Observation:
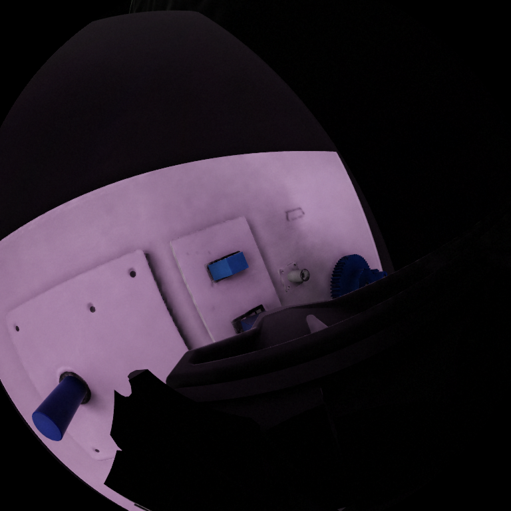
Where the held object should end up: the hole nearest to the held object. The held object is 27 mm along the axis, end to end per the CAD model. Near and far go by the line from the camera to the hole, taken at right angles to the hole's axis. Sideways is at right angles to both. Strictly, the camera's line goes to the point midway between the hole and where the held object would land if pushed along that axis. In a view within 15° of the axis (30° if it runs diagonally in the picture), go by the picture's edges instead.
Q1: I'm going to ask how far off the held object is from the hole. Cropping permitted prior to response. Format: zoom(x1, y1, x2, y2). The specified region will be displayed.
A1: zoom(200, 280, 300, 380)
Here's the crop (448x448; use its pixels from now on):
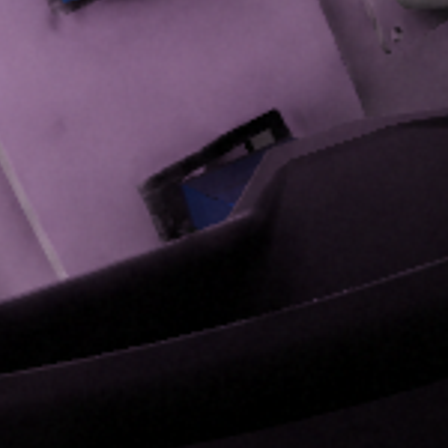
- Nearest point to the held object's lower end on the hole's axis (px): [240, 193]
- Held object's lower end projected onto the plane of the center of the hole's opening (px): [232, 186]
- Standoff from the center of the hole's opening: 3 mm
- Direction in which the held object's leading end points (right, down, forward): [-0.49, 0.14, 0.86]
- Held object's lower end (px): [242, 190]
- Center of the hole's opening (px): [230, 190]

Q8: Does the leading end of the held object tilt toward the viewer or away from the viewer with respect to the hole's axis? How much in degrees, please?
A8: 2.4° toward

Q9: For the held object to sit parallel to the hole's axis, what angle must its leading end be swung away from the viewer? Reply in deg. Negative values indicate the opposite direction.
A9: 2.4
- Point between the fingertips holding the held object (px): [337, 187]
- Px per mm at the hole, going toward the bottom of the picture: 7.3
